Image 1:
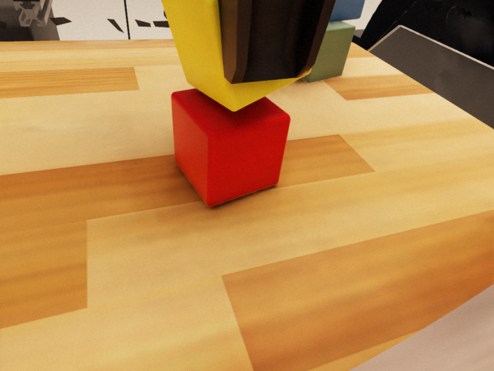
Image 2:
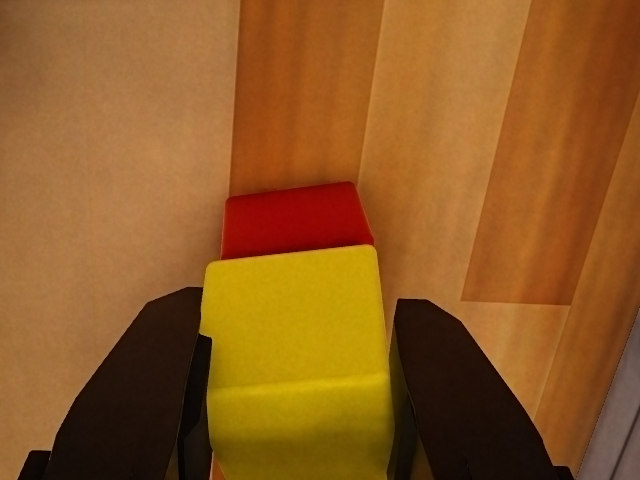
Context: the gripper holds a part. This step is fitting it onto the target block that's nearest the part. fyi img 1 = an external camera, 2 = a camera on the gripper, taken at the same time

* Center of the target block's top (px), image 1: (229, 102)
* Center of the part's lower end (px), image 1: (246, 79)
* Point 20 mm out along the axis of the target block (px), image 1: (234, 38)
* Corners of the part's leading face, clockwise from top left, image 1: (186, 84), (256, 52), (313, 74), (234, 114)
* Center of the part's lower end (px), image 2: (302, 305)
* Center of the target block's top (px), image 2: (305, 312)
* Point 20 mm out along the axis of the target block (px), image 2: (315, 375)
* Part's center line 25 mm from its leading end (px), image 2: (302, 419)
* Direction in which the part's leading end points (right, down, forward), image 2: [-0.02, -0.68, 0.73]
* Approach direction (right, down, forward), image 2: [-0.10, -0.47, 0.88]
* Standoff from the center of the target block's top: 6.7 mm
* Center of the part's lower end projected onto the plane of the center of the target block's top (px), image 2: (299, 286)
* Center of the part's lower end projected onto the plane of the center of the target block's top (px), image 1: (244, 98)

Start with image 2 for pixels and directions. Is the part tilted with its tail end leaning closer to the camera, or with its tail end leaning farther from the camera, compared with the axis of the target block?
Farther

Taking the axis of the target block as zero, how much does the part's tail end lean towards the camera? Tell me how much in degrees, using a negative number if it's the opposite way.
-14

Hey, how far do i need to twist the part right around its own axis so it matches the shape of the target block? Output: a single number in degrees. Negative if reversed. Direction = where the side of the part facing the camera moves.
3

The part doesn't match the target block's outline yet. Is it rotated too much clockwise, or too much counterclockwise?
It's rotated too much counterclockwise.

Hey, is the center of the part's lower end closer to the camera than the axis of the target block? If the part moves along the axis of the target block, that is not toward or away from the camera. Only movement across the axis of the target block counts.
Yes

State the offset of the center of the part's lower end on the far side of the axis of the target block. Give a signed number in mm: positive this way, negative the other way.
-6.1

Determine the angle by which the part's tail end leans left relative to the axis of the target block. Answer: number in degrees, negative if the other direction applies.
6

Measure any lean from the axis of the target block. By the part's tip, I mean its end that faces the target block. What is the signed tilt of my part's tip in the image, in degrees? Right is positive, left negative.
6°

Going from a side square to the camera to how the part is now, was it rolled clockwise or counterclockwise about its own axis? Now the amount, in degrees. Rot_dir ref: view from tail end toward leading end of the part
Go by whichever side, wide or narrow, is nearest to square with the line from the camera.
Counterclockwise, 9°
